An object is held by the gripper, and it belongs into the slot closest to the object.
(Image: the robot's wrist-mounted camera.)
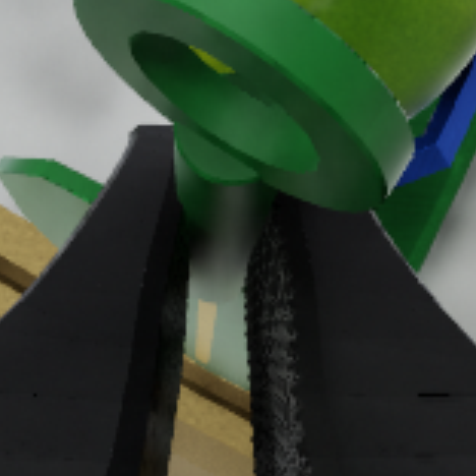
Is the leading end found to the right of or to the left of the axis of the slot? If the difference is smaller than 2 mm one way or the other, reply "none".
none
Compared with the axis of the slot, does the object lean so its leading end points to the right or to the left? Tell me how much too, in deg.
left, 1 deg
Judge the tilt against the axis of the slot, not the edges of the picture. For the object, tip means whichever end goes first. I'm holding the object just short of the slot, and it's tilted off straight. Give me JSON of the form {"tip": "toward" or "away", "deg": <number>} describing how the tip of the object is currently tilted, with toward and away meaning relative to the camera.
{"tip": "away", "deg": 12}
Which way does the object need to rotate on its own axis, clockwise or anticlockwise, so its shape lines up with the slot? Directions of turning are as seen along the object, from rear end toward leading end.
anticlockwise
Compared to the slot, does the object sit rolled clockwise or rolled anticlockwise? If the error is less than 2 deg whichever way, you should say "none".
clockwise
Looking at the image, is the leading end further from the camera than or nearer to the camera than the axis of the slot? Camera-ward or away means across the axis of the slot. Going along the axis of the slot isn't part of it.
further
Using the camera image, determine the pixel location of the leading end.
(205, 361)
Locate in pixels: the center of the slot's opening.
(203, 383)
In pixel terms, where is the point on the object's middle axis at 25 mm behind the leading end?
(206, 348)
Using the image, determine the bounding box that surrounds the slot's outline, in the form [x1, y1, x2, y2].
[133, 338, 274, 428]
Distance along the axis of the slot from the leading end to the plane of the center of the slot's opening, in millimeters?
8.3 mm
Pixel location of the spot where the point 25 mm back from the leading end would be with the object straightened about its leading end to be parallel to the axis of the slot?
(206, 322)
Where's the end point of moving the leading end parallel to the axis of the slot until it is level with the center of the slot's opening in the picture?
(205, 372)
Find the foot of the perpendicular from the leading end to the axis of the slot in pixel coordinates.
(204, 372)
